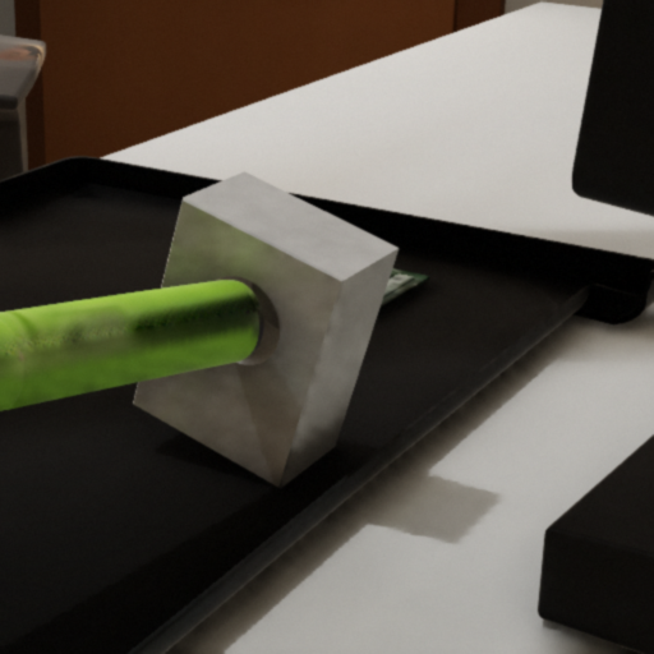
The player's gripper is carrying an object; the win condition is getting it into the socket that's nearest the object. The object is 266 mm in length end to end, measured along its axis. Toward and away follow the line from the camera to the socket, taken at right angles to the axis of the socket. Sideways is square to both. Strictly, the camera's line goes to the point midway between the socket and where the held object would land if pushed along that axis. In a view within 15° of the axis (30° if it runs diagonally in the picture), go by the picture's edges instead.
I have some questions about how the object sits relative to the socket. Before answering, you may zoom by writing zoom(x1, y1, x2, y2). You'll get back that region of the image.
zoom(0, 160, 340, 500)
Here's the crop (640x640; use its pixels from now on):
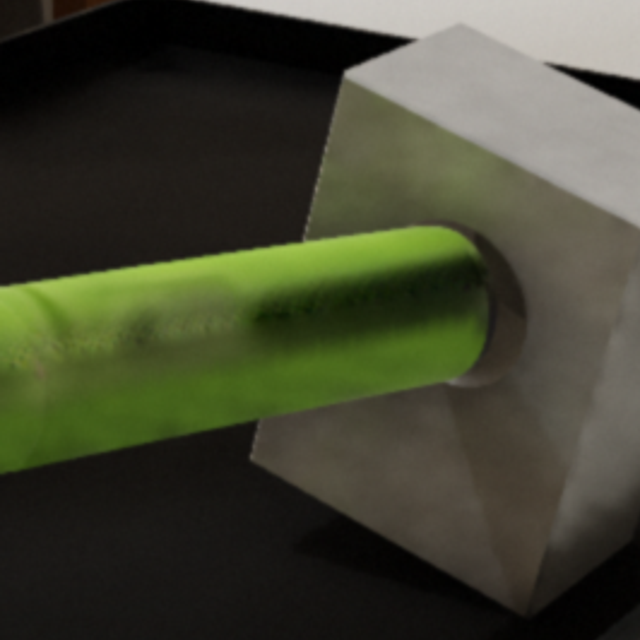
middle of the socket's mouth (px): [452, 303]
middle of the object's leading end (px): [446, 300]
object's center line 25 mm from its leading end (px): [300, 326]
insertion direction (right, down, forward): [0.48, -0.30, 0.82]
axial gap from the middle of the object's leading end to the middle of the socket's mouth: 0.25 cm
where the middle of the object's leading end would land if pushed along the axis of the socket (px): [457, 294]
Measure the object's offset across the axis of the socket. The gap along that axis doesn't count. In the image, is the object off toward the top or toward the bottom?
Top
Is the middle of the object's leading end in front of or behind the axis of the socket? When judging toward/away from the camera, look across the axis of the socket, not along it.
in front
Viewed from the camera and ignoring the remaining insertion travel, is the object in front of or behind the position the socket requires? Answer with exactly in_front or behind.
in_front
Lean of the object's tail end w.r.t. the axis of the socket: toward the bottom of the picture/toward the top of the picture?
up
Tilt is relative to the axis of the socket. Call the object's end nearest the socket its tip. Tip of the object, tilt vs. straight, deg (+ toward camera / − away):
4°
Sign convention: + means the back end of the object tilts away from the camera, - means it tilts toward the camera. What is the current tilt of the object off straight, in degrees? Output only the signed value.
+4
